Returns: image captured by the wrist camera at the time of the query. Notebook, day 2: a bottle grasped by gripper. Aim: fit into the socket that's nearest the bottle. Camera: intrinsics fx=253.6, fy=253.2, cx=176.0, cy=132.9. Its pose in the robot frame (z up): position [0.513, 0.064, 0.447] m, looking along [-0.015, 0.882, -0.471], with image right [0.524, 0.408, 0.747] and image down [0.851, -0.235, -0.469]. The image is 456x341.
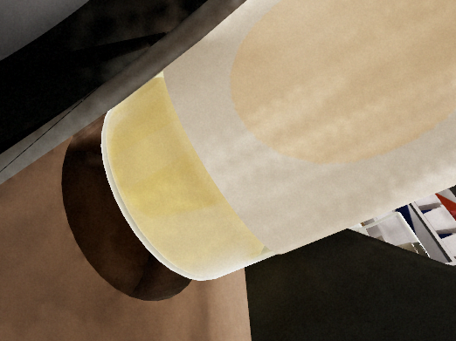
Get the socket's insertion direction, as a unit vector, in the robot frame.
[0.00, 0.00, -1.00]
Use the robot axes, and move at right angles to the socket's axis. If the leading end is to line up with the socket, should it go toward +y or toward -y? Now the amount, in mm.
0 mm
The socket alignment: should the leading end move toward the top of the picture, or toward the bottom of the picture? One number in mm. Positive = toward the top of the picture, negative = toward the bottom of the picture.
0
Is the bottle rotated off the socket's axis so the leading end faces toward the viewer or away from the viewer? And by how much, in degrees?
9 degrees toward
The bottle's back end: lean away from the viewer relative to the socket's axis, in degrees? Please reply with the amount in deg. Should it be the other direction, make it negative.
9
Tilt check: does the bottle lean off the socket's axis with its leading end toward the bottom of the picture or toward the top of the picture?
Down
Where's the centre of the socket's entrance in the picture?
(149, 192)
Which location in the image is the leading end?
(165, 183)
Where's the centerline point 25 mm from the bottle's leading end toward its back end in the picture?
(224, 148)
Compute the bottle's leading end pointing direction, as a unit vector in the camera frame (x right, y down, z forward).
[-0.80, 0.52, 0.31]
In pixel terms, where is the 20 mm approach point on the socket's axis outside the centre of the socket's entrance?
(190, 171)
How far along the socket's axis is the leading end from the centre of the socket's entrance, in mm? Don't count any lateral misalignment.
9 mm
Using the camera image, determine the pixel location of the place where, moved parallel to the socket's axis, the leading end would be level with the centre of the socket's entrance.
(148, 192)
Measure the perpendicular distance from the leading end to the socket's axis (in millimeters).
1
